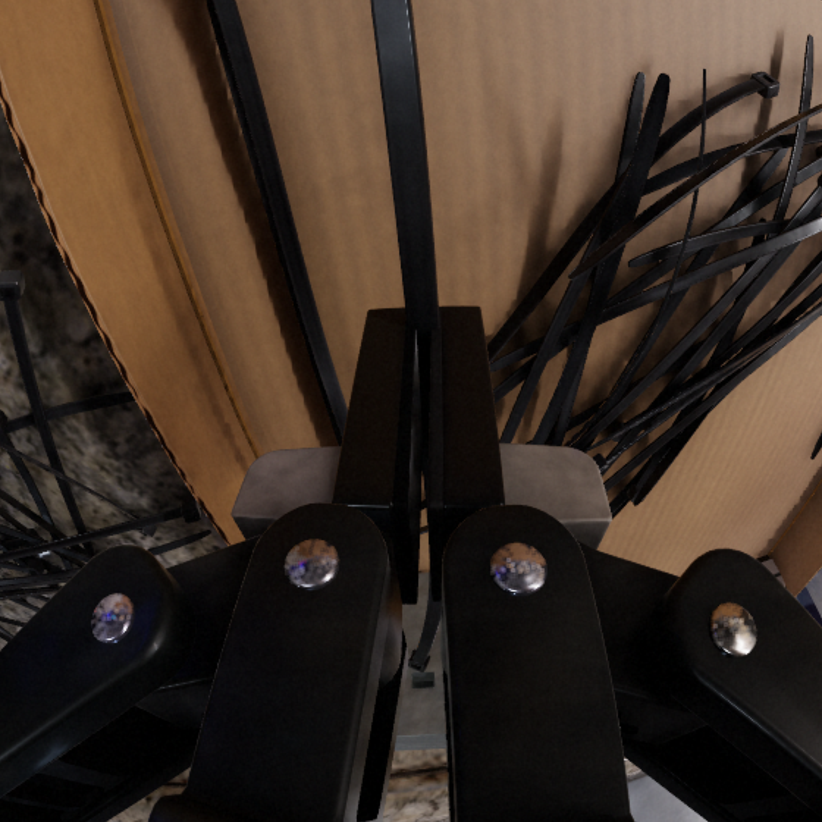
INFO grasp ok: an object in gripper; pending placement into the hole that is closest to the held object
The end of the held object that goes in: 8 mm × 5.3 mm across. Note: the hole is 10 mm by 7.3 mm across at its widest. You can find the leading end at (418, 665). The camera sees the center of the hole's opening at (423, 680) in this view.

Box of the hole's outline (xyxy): [410, 671, 435, 688]
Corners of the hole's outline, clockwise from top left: (410, 672), (434, 671), (435, 687), (411, 688)
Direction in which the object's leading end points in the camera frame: [0.07, 0.62, 0.78]
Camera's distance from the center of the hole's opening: 20.5 cm
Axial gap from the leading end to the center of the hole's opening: 24.7 mm
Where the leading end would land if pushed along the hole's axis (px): (418, 685)
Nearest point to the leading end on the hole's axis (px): (423, 659)
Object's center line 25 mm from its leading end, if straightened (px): (417, 638)

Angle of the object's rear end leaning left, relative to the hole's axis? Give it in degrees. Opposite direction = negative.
0

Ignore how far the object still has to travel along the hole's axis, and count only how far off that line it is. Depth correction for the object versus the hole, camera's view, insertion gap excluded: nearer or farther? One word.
farther

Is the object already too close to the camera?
Yes

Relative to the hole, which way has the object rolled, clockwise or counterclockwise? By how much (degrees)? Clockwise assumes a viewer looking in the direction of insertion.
26° clockwise

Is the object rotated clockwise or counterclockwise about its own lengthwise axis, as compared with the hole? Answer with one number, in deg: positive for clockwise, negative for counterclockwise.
26

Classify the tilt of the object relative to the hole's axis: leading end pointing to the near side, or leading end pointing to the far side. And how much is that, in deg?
0°

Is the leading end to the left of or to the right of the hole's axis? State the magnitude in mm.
1.9 mm left

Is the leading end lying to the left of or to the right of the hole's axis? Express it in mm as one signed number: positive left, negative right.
1.9
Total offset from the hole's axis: 3.1 mm
